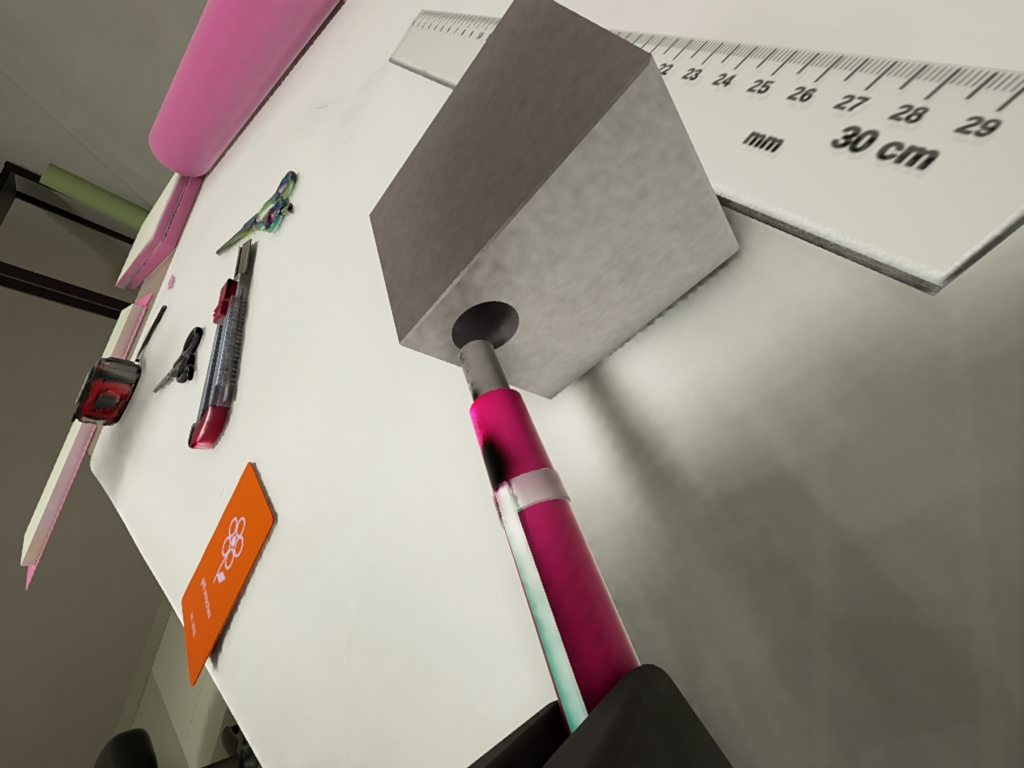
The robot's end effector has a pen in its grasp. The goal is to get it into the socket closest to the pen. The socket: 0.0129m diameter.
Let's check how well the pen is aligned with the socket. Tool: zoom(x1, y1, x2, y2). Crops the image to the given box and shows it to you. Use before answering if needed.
zoom(290, 240, 550, 500)
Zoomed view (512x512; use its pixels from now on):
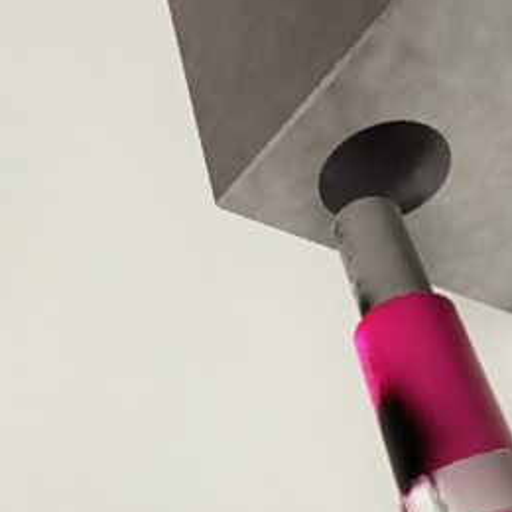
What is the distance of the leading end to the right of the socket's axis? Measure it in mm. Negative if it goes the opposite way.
-3.4
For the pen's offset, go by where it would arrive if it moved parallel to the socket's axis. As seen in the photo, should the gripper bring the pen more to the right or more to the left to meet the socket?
It should bring it more to the right.
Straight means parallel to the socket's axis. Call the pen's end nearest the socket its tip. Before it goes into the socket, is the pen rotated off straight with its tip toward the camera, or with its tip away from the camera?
It's rotated with its tip away from the camera.
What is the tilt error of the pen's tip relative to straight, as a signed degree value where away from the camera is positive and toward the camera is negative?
+2°
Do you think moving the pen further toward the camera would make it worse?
No
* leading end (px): [364, 219]
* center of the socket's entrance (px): [386, 175]
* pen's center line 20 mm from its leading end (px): [428, 389]
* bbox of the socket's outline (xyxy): [317, 120, 451, 223]
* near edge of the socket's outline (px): [368, 126]
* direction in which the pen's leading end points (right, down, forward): [-0.32, -0.75, 0.58]
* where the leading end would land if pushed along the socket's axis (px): [364, 217]
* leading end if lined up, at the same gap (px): [386, 176]
